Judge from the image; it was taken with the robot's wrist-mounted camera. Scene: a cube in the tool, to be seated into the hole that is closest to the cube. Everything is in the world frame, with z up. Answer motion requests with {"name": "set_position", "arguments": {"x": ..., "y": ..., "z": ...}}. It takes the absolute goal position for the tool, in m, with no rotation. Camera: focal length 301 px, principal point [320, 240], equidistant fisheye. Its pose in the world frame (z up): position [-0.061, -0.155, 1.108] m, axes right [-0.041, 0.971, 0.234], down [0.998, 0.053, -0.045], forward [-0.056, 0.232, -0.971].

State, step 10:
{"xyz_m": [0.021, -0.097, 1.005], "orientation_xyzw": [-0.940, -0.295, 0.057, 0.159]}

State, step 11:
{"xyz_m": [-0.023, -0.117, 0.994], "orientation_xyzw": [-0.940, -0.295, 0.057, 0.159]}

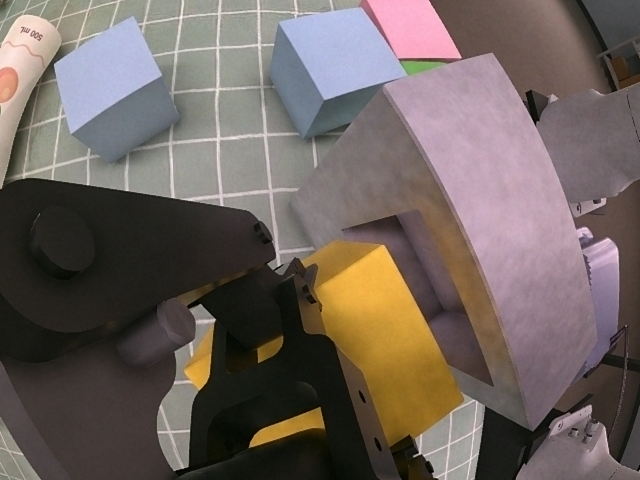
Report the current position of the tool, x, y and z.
[-0.023, -0.117, 0.994]
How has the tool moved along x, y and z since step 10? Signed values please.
[-0.044, -0.020, -0.011]
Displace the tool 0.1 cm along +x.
{"name": "set_position", "arguments": {"x": -0.022, "y": -0.117, "z": 0.994}}
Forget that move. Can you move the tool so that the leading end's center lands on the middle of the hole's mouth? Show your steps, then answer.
Now at [-0.023, -0.117, 0.994]
Move by [-0.006, 0.004, 0.006]
x: -0.023 - 0.006 = -0.029
y: -0.117 + 0.004 = -0.113
z: 0.994 + 0.006 = 1.000
=> {"name": "set_position", "arguments": {"x": -0.029, "y": -0.113, "z": 1.000}}
